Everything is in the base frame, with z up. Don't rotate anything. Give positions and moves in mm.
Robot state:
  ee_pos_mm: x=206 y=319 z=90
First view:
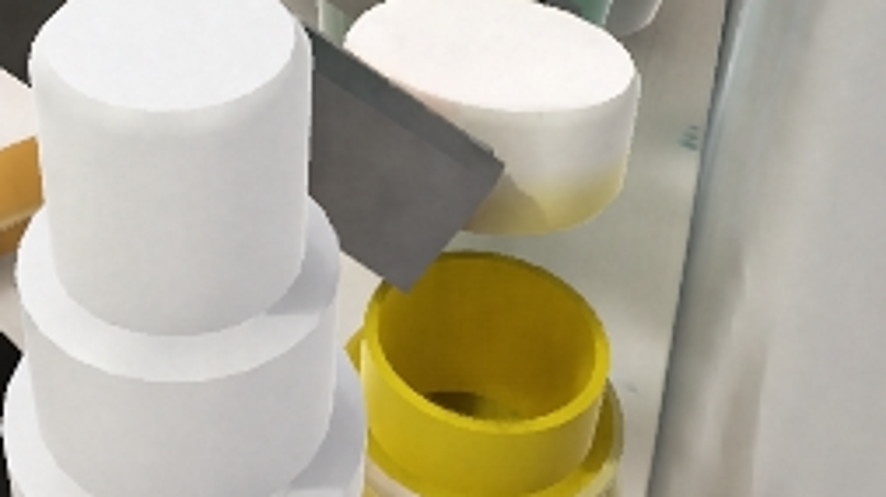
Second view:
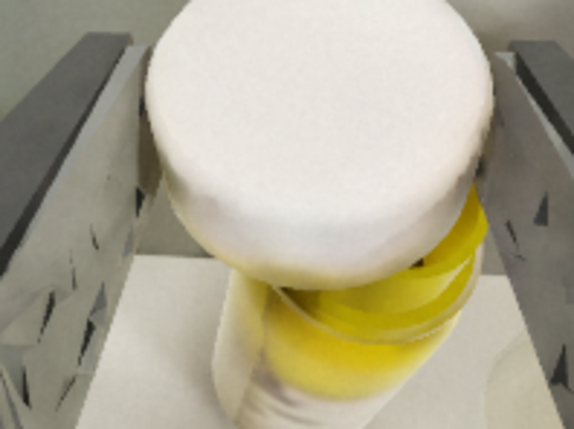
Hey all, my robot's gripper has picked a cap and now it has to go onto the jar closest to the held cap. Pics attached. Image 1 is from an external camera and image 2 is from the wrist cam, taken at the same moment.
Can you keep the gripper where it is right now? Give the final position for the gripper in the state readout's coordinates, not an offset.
x=206 y=319 z=90

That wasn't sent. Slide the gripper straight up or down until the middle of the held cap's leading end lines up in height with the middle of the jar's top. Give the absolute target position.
x=206 y=319 z=77
